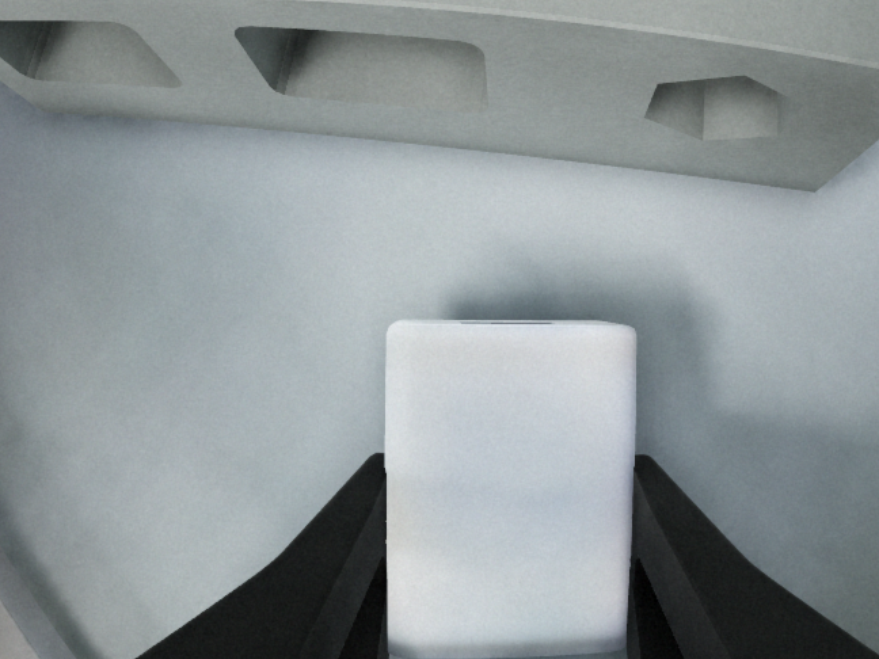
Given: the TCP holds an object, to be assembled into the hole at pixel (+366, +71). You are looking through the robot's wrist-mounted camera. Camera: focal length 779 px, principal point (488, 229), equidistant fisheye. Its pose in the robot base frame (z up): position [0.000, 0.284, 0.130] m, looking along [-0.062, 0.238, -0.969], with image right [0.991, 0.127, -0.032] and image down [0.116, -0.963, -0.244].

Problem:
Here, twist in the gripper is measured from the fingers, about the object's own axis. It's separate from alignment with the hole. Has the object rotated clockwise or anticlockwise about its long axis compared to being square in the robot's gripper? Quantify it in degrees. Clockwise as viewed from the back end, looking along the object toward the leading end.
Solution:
6° clockwise
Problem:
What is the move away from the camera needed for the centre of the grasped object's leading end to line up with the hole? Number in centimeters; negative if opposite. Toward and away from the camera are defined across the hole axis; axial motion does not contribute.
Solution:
-0.55
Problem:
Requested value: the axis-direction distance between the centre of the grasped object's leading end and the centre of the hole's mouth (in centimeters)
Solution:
3.22
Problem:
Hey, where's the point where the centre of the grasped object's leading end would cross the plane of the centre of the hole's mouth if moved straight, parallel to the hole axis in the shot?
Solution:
(533, 112)
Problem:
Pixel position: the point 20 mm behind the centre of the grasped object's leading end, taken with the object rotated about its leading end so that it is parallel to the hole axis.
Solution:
(489, 463)
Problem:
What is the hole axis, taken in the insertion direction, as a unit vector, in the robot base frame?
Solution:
[0.00, 1.00, 0.00]
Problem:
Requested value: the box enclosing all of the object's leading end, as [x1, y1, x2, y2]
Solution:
[385, 318, 642, 326]
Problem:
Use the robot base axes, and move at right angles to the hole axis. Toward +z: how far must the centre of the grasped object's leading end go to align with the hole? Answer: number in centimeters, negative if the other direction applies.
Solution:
+0.90
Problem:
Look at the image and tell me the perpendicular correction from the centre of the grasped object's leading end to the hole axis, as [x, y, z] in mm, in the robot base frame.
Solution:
[-24.4, 0.0, 9.0]
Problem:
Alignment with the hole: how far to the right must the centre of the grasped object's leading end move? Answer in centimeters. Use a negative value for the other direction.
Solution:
-2.54
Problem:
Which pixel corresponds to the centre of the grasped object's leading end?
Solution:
(507, 323)
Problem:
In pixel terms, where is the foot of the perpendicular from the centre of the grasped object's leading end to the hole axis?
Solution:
(325, 290)
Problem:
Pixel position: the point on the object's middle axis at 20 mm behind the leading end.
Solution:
(505, 461)
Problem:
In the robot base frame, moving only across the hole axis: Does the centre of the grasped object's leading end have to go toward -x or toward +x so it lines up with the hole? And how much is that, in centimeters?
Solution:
2.44 cm -x
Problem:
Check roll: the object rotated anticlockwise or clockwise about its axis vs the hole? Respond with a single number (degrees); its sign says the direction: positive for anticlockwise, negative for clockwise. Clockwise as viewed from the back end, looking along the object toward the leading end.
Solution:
-7
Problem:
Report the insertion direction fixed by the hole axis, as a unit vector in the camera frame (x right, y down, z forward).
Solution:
[0.13, -0.96, 0.24]
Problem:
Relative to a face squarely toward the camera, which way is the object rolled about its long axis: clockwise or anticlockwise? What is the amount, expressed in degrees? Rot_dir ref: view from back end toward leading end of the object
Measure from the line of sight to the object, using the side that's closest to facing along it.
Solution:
6° clockwise
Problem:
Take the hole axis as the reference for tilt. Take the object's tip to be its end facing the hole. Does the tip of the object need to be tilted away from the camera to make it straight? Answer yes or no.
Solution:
yes
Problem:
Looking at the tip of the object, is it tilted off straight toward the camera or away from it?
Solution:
Toward
